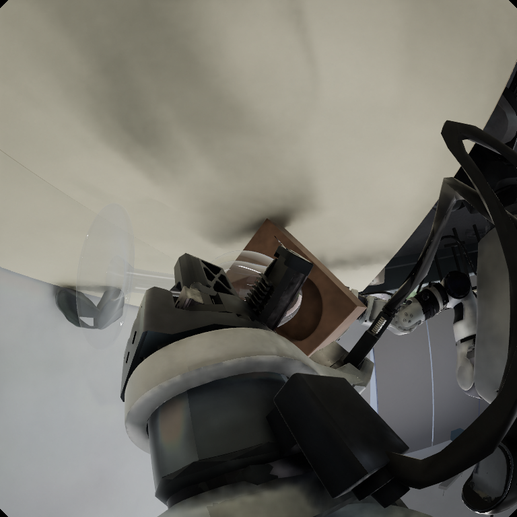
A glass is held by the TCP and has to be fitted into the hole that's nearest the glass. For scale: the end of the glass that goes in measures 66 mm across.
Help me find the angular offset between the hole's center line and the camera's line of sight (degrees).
30.5 degrees
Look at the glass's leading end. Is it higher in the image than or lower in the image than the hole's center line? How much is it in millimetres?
Higher, 10.3 mm
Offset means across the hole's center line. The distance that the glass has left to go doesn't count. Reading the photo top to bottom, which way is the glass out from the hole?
Toward the top
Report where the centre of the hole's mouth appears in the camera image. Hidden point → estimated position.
(290, 307)
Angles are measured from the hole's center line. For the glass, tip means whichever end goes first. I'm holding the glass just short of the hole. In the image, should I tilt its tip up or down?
Down
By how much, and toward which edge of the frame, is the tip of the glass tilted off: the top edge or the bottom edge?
2.1° toward the top edge
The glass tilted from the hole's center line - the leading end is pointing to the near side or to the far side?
Far side
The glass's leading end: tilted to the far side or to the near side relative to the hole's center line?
Far side
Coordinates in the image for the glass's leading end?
(275, 295)
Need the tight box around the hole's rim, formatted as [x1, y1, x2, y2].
[262, 273, 322, 342]
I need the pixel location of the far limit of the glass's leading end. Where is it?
(251, 292)
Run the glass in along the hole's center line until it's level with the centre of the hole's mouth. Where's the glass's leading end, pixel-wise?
(279, 296)
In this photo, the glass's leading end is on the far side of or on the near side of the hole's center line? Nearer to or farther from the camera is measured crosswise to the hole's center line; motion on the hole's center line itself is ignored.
Far side
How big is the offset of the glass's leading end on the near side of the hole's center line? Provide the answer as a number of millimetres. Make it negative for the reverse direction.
-14.2
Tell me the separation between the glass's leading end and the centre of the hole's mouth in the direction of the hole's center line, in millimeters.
8.2 mm
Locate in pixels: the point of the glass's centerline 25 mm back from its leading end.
(262, 294)
